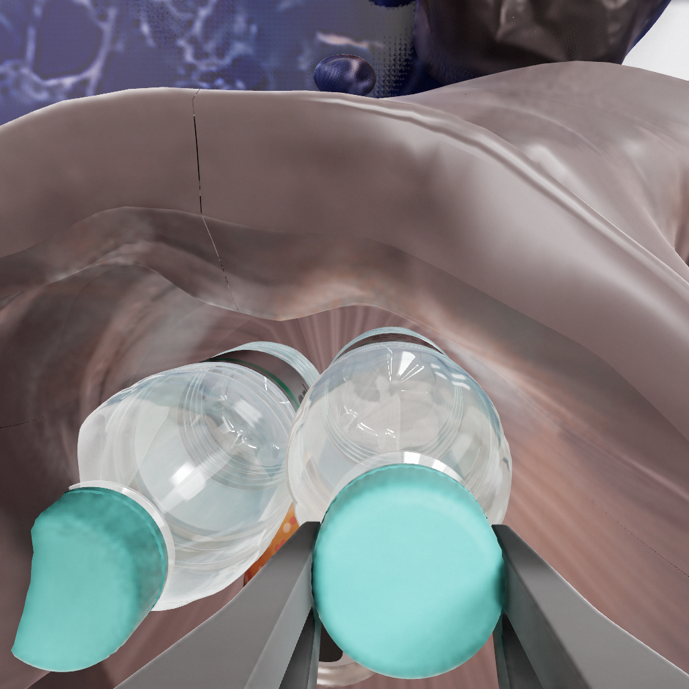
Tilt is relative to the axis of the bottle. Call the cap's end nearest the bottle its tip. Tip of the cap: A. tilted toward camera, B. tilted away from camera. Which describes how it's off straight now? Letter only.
B

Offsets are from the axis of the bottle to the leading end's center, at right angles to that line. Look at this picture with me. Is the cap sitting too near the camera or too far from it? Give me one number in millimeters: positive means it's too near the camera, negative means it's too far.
+2.0 mm

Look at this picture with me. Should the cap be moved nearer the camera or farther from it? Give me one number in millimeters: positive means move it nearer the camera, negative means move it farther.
-2.0 mm

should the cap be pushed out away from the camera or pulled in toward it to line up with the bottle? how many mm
pushed out away from the camera, 2.0 mm
